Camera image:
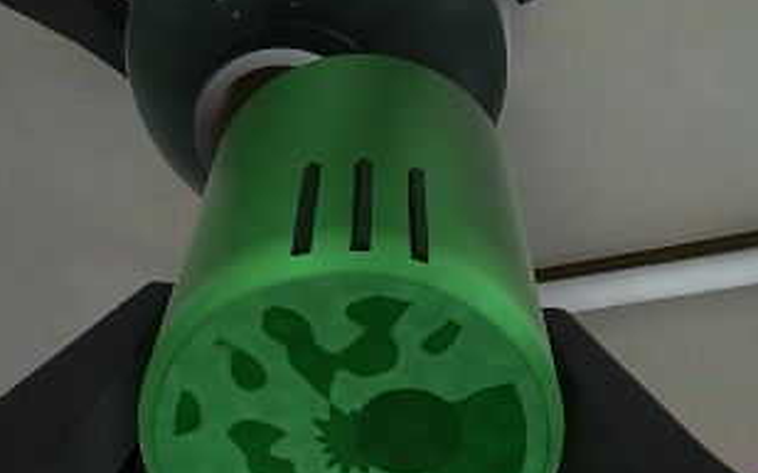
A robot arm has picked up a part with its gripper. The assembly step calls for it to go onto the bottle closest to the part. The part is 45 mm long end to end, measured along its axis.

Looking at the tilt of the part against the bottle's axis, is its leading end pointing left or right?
Left

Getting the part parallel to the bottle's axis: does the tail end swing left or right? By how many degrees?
5° left

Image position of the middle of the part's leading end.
x=362, y=191

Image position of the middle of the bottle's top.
x=284, y=139

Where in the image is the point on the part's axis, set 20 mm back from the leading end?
x=357, y=281

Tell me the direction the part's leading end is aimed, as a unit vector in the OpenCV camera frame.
[0.02, -0.37, 0.93]

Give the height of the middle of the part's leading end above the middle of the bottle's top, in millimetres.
12.3

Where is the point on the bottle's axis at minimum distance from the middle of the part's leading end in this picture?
x=267, y=182

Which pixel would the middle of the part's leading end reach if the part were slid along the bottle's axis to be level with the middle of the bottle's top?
x=371, y=148
